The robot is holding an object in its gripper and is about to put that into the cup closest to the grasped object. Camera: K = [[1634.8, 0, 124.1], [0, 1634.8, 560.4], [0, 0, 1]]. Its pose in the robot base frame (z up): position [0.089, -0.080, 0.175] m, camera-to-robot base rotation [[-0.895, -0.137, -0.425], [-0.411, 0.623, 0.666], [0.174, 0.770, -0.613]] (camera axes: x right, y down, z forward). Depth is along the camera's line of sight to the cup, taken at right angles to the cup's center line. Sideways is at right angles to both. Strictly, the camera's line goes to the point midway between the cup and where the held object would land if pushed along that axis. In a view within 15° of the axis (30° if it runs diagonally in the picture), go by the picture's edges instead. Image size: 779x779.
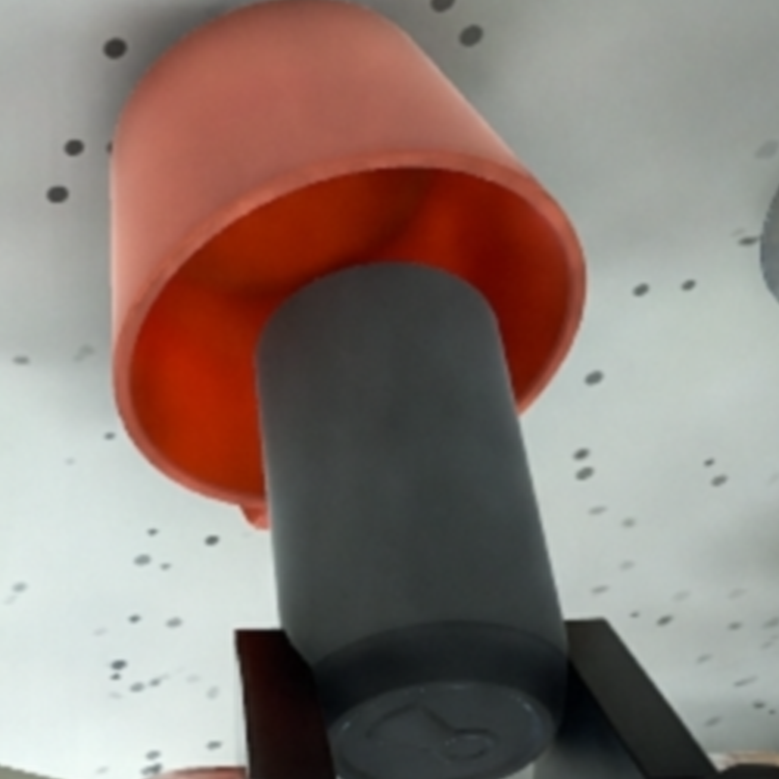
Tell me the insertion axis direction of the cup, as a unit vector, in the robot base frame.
[0.00, 0.00, -1.00]

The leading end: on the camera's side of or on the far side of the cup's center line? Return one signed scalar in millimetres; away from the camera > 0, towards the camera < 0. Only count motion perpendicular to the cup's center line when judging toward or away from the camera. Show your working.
Leading end at (373, 340), cup at (351, 352)
Gap along the axis ≈ 3.3 mm
Pushed straight in, it lands at (365, 320)
Its miss has a component of 24.9 px towards the camera
Scale that way ≈ 5.8 px/mm
Offset = 24.9 / 5.8 = 4.3 mm
Final answer: -4.3

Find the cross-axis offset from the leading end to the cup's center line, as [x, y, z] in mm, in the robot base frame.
[-1.1, 5.0, 0.0]

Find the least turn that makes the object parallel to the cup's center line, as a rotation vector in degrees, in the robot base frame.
[6, -7, 0]

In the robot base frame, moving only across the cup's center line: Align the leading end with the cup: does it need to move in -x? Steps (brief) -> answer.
Move right ≈ -2.8 mm, along [-0.70, -0.72, 0.00]
Move away from the camera ≈ 4.3 mm, along [-0.72, 0.70, 0.00]
x: -2.8 × -0.7 + 4.3 × -0.72 = -1.1 mm
Final answer: yes

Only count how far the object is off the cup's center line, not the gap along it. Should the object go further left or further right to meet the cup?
left
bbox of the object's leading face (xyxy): [255, 253, 492, 418]
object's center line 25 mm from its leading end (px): (400, 510)
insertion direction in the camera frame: [-0.17, -0.77, 0.61]
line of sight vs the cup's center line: 48°
